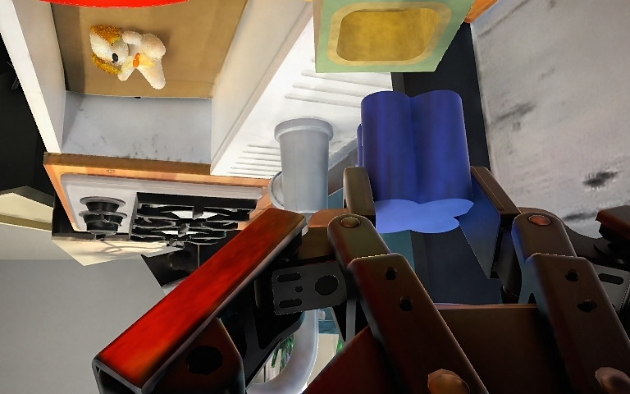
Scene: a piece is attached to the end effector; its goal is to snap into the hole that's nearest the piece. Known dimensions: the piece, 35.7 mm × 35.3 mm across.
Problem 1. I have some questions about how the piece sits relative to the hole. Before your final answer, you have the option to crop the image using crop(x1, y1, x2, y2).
crop(220, 0, 590, 370)
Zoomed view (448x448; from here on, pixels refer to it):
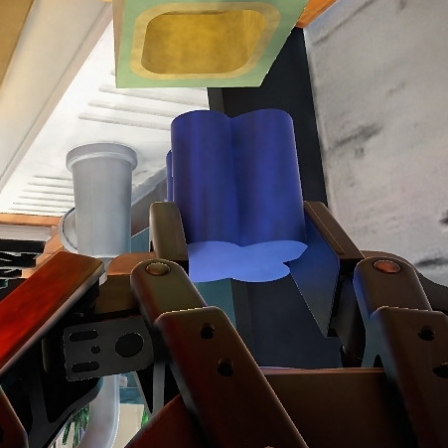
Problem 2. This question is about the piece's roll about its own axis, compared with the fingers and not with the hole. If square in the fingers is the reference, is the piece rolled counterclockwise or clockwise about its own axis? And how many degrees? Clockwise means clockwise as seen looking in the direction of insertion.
1° clockwise
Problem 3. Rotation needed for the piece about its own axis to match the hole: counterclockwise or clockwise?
clockwise
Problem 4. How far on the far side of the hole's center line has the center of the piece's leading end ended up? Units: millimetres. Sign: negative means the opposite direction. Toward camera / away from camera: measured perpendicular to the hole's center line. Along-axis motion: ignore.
-2
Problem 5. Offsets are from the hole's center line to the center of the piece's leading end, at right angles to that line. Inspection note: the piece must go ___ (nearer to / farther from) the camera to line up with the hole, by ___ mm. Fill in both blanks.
Farther from, 2 mm
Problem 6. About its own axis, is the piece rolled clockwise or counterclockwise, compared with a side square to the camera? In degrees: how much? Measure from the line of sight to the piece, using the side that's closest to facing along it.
11° clockwise
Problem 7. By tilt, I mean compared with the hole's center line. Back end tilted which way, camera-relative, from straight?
Toward the camera.
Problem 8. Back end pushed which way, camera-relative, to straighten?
Away from the camera.
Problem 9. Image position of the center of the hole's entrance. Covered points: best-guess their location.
(200, 45)
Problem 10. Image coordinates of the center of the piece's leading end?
(225, 141)
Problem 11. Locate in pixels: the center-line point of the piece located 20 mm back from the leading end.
(230, 201)
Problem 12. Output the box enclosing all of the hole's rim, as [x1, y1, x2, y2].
[138, 9, 273, 74]
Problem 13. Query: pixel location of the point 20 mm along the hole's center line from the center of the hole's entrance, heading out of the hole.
(204, 101)
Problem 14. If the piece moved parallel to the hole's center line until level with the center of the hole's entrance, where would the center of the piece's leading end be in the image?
(216, 39)
